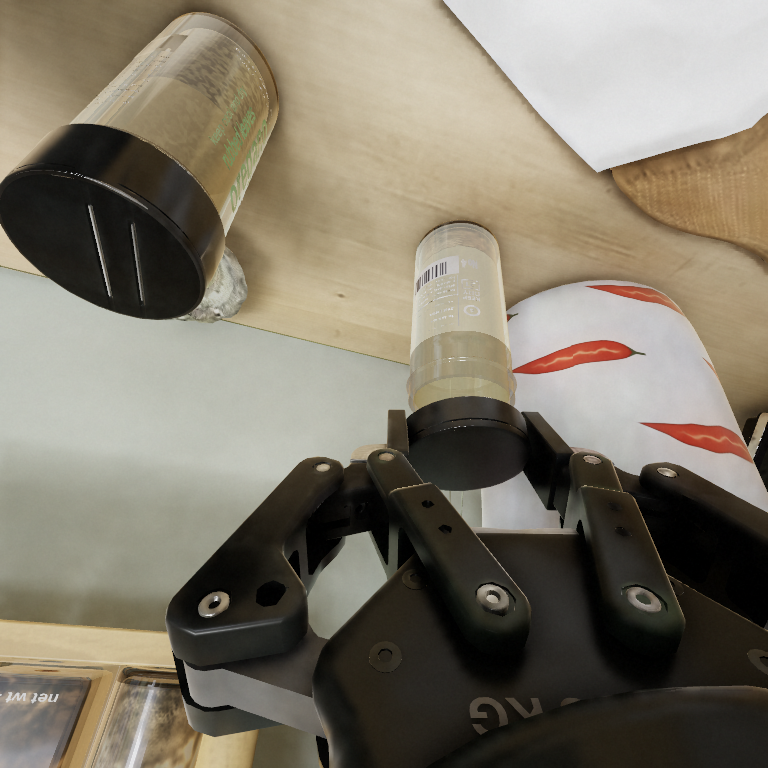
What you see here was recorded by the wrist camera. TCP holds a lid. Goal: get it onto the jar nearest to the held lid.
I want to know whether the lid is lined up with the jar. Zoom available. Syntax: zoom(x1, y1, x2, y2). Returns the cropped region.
zoom(330, 310, 550, 530)
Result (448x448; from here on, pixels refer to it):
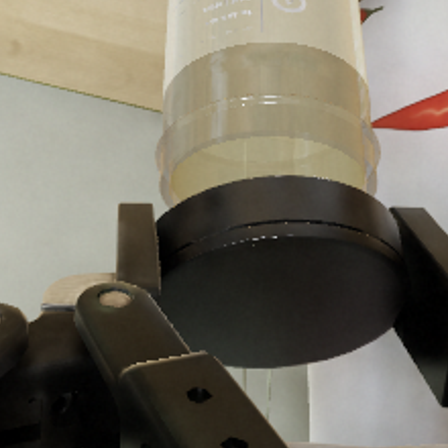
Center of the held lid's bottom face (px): (266, 253)
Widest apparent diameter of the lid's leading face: 259 px
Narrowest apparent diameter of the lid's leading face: 140 px
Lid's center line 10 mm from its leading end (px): (273, 297)
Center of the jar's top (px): (266, 190)
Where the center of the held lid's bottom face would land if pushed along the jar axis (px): (265, 182)
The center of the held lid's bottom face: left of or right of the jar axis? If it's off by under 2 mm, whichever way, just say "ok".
ok
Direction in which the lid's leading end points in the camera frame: [0.01, -0.76, 0.65]
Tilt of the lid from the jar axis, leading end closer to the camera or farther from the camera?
Farther
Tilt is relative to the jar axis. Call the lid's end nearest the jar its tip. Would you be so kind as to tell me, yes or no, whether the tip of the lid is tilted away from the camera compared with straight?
Yes
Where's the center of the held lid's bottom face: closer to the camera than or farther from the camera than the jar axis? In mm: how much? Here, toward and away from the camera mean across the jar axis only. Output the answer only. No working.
3 mm closer
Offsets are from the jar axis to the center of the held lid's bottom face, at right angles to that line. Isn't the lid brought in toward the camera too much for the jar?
Yes
